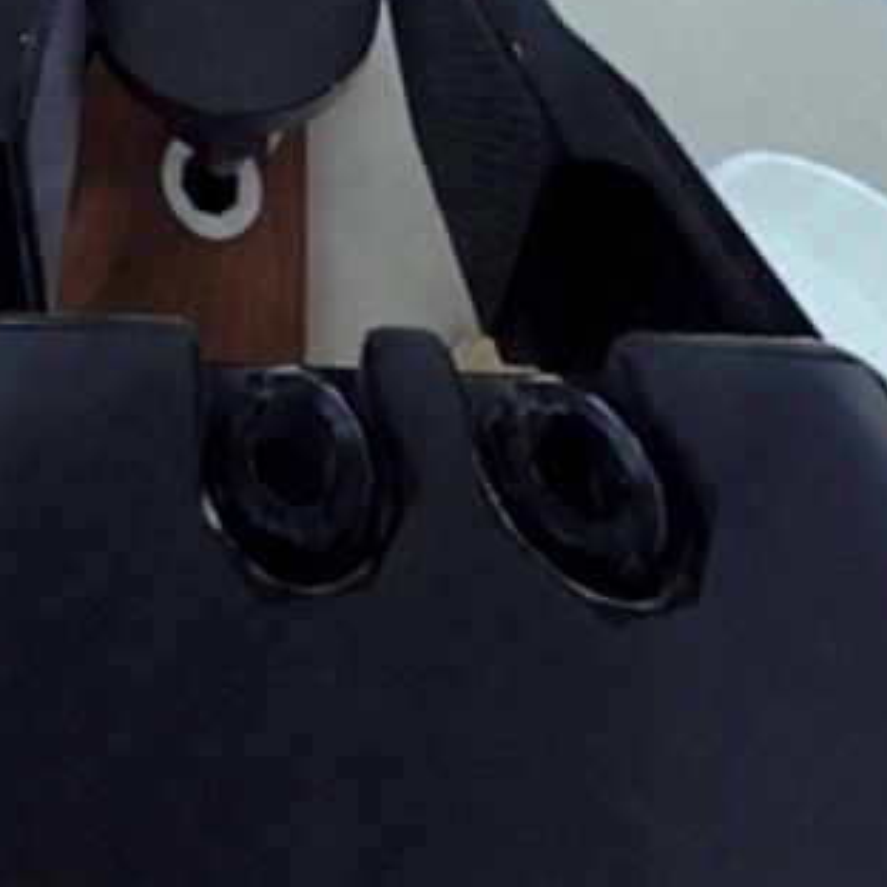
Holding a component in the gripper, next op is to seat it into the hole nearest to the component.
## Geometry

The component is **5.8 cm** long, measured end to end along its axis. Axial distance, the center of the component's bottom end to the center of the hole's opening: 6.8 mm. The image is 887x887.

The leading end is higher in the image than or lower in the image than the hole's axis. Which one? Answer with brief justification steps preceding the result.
Leading end at (222, 156), hole at (212, 179)
Gap along the axis ≈ 6.8 mm
Pushed straight in, it lands at (209, 169)
Its miss has a component of 9.9 px up in the image
Scale that way ≈ 5.48 px/mm
Offset = 9.9 / 5.48 = 1.8 mm
Final answer: Higher
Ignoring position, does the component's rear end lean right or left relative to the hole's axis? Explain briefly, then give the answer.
Leading end at (222, 156)
50 mm back along its center line: (229, 4)
If it were straight, that would be at (344, 24)
The difference has a component of 106.6 px left
At about 6.49 px/mm, that's 106.6 / 6.49 = 16.4 mm
Its rear end leans asin(16.4 / 50) = 19° that way, so its leading end points right
Final answer: Left
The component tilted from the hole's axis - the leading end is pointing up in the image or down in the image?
Down
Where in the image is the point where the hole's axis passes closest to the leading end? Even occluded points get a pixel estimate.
(224, 166)
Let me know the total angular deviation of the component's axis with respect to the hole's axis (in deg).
19
